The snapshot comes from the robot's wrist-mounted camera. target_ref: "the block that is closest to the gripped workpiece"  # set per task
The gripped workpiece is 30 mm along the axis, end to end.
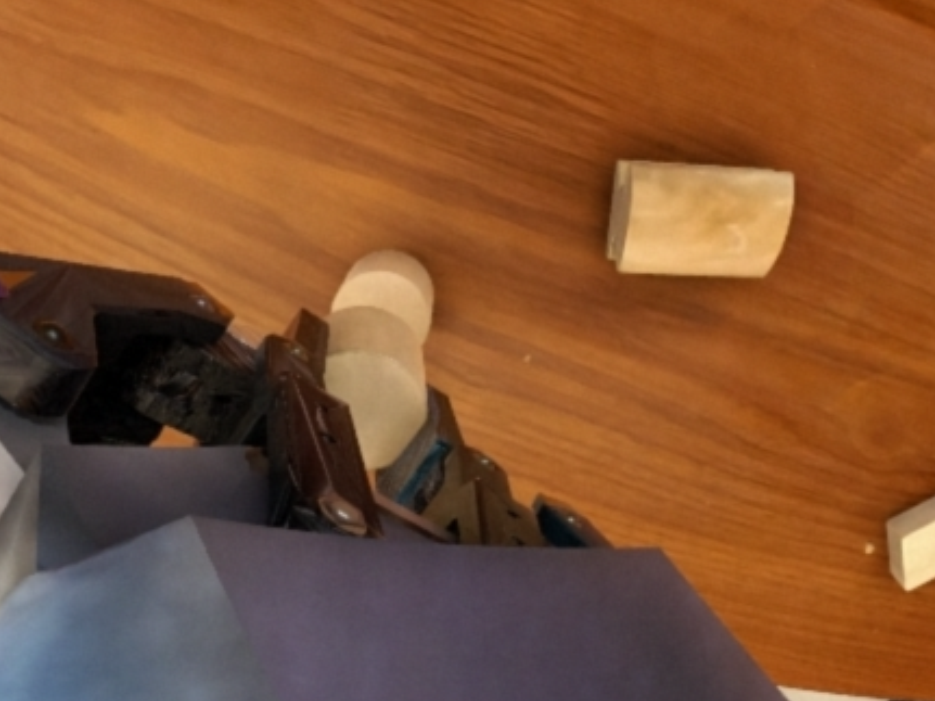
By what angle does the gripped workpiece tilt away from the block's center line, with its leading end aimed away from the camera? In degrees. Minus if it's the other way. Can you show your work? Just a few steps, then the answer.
If it were straight, the gripped workpiece would be seen about 21° from end-on
It's seen about 22° from end-on
Its rear end leans 22 - 21 = 1° away from the camera, so its leading end points toward the camera
Final answer: -1
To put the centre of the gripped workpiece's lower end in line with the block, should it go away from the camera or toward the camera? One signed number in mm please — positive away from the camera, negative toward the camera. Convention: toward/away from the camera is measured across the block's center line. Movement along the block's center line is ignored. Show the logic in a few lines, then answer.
Leading end at (363, 360), block at (380, 319)
Gap along the axis ≈ 35.6 mm
Pushed straight on, it lands at (378, 319)
Its miss has a component of 0.6 px away from the camera
Scale that way ≈ 3.33 px/mm
Offset = 0.6 / 3.33 = 0.2 mm
Final answer: -0.2
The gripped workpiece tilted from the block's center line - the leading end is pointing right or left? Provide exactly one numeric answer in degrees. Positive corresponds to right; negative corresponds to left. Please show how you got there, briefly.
Leading end at (363, 360)
30 mm back along its center line: (357, 414)
If it were straight, that would be at (344, 407)
The difference has a component of 14.7 px right
At about 4.88 px/mm, that's 14.7 / 4.88 = 3.0 mm
Its rear end leans asin(3.0 / 30) = 6° that way, so its leading end points left
Final answer: -6
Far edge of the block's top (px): (363, 363)
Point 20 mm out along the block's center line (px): (372, 340)
